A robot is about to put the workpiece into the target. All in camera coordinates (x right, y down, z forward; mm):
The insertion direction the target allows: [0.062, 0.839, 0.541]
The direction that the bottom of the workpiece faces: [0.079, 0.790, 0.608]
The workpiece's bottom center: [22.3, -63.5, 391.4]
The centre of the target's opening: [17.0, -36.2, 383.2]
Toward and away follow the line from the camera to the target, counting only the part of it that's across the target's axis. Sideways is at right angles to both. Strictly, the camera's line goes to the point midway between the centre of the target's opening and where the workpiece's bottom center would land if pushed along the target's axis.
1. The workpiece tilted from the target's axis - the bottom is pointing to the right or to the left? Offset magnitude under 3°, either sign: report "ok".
ok
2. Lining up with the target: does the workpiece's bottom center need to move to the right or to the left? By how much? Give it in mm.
Left, 5.9 mm
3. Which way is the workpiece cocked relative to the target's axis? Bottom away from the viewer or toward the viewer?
Away
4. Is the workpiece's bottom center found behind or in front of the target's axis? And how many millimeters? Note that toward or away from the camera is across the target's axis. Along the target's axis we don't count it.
Behind, 21.9 mm
